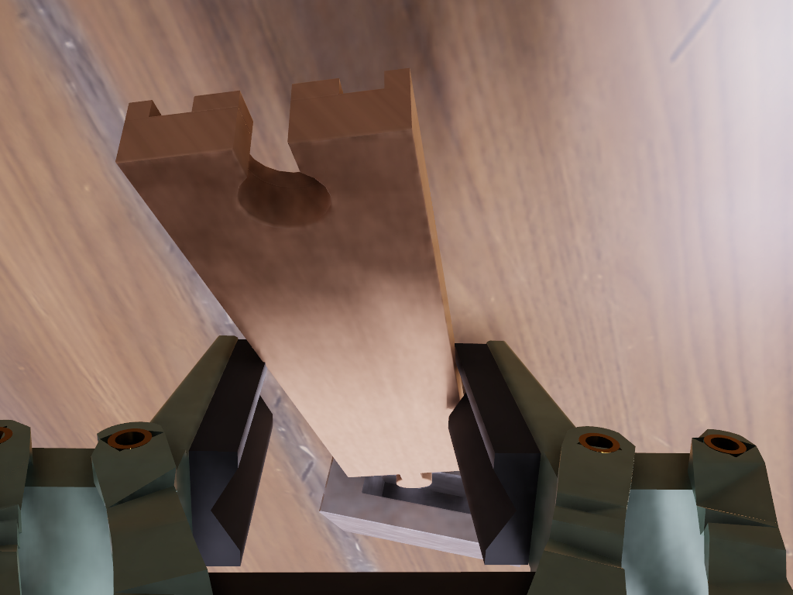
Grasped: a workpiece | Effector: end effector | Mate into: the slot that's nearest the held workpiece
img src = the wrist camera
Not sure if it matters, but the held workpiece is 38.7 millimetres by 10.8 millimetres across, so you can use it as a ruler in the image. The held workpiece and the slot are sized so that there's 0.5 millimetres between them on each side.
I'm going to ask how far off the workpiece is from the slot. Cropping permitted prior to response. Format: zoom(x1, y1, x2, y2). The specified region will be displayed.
zoom(290, 280, 560, 550)
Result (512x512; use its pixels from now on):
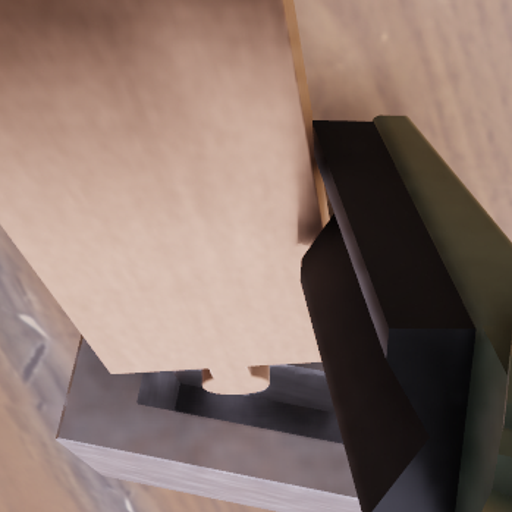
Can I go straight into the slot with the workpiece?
No. Tilt the workpiece's rear end 3° toward the bottom of the picture, pivoting on its leading end. Turn it 13° clockwise, as seen from its rear end. Shift the workpiece 1 mm to the right and 3 mm toward the bottom of the picture. Then push it straight in.
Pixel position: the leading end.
[238, 364]
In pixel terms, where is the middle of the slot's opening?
[250, 391]
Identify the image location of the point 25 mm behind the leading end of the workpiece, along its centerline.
[220, 320]
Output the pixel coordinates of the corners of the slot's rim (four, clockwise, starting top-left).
[150, 339], [366, 379], [356, 446], [136, 403]
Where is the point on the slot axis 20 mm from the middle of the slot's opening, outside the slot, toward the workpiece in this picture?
[239, 366]
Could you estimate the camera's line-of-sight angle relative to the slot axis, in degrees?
13
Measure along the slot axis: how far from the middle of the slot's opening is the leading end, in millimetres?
Hard to tell when looking along the axis: probably 0 to 11 mm. A side view would help.
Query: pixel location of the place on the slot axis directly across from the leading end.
[246, 383]
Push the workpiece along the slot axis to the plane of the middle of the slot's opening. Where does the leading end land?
[242, 372]
